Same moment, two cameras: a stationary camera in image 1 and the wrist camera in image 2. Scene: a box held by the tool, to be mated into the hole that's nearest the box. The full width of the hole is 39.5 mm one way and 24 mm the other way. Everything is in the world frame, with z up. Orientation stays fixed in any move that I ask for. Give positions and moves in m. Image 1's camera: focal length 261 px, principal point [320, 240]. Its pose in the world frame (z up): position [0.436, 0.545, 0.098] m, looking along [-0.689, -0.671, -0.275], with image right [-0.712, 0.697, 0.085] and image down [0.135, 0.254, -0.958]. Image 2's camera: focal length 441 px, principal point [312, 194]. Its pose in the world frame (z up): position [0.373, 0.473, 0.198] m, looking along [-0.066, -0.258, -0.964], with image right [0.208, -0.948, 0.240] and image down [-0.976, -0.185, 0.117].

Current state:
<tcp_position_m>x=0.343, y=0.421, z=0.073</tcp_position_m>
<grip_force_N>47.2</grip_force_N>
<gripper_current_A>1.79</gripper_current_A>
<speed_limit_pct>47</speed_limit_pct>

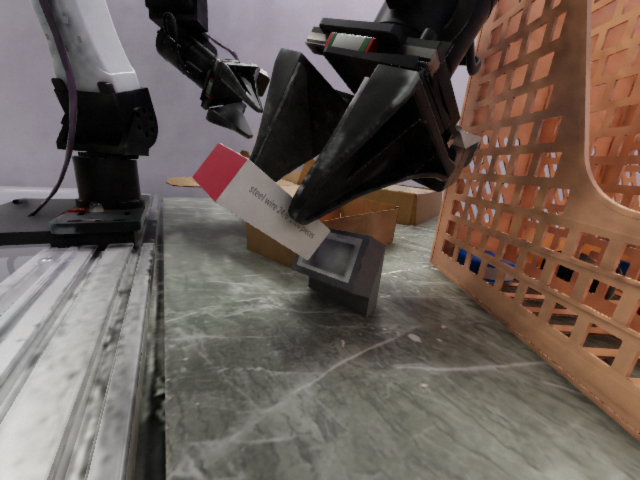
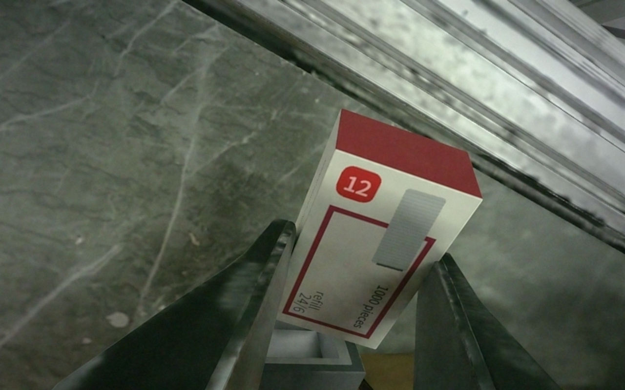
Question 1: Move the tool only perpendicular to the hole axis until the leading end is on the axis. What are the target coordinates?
x=0.346, y=0.430, z=0.068
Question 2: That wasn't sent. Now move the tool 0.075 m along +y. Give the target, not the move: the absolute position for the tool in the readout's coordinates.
x=0.343, y=0.496, z=0.073
